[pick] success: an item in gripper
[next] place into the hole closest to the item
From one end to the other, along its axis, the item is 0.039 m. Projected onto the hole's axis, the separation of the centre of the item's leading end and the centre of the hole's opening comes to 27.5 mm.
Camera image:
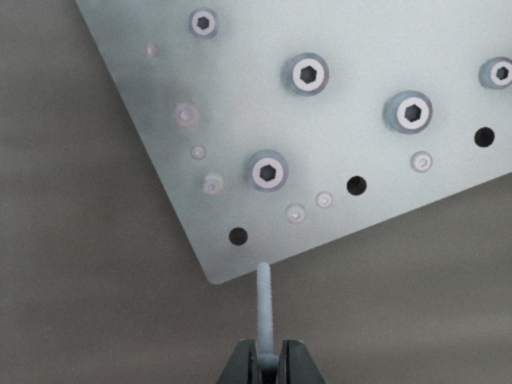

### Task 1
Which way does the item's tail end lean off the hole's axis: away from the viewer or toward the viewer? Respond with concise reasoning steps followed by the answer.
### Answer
Leading end at (263, 266)
30 mm back along its center line: (265, 351)
If it were straight, that would be at (267, 322)
The difference has a component of 30.9 px away from the viewer
At about 4.49 px/mm, that's 30.9 / 4.49 = 6.9 mm
Its tail end leans asin(6.9 / 30) = 13° that way, so its leading end points toward the viewer
Final answer: away
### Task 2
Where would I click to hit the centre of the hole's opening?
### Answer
(238, 236)
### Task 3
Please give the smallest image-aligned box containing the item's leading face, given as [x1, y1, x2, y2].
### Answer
[256, 261, 270, 272]
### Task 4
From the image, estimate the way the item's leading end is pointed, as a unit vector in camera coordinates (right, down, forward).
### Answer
[0.00, -0.44, 0.90]
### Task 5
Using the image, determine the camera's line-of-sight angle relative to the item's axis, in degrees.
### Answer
35°
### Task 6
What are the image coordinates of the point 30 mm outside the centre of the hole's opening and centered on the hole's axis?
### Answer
(235, 273)
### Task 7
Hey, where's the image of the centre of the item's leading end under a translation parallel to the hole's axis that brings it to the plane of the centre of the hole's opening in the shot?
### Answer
(260, 233)
